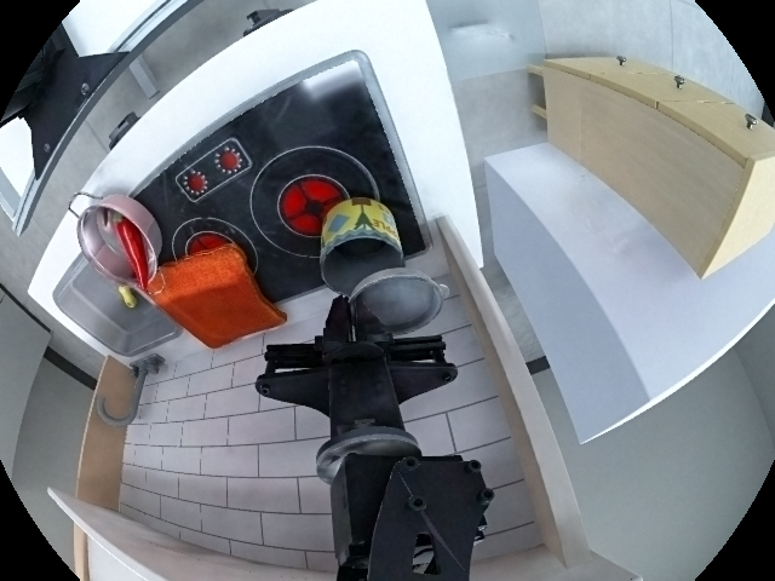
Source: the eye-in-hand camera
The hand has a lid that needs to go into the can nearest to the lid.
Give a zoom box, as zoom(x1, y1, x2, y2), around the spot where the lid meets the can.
zoom(240, 130, 460, 350)
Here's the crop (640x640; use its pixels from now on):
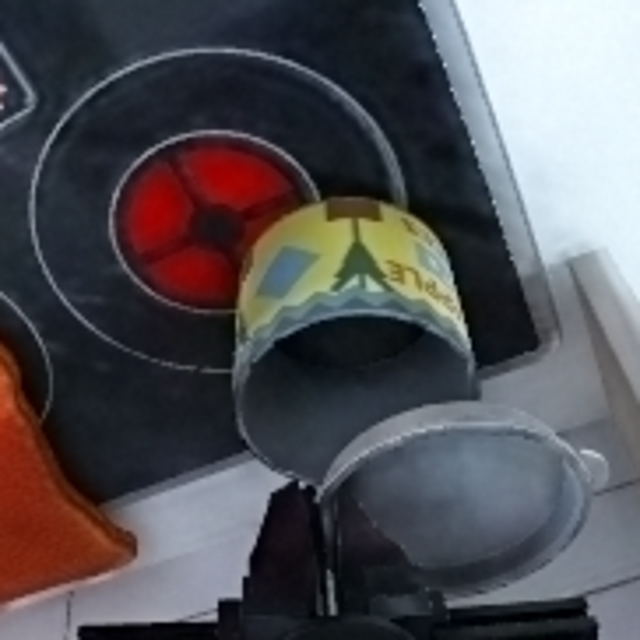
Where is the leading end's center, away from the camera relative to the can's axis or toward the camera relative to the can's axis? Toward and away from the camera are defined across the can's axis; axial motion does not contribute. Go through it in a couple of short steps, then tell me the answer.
Leading end at (447, 490), can at (357, 407)
Gap along the axis ≈ 28.8 mm
Pushed straight in, it lands at (430, 405)
Its miss has a component of 8.4 px away from the camera
Scale that way ≈ 2.83 px/mm
Offset = 8.4 / 2.83 = 3.0 mm
So: away
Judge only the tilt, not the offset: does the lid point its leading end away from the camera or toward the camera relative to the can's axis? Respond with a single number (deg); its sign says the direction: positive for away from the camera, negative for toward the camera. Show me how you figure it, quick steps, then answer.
Leading end at (447, 490)
10 mm back along its center line: (453, 524)
If it were straight, that would be at (453, 524)
The difference has a component of 0.4 px away from the camera
At about 2.7 px/mm, that's 0.4 / 2.7 = 0.1 mm
Its rear end leans asin(0.1 / 10) = 1° that way, so its leading end points toward the camera
So: -1
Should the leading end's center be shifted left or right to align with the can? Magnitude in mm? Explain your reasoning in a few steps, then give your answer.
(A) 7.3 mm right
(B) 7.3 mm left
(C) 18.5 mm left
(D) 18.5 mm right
Leading end at (447, 490), can at (357, 407)
Gap along the axis ≈ 28.8 mm
Pushed straight in, it lands at (430, 405)
Its miss has a component of 72.8 px right
Scale that way ≈ 3.94 px/mm
Offset = 72.8 / 3.94 = 18.5 mm
So: C
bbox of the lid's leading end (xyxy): [322, 401, 568, 562]
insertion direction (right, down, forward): [-0.13, -0.74, 0.66]
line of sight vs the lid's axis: 51°
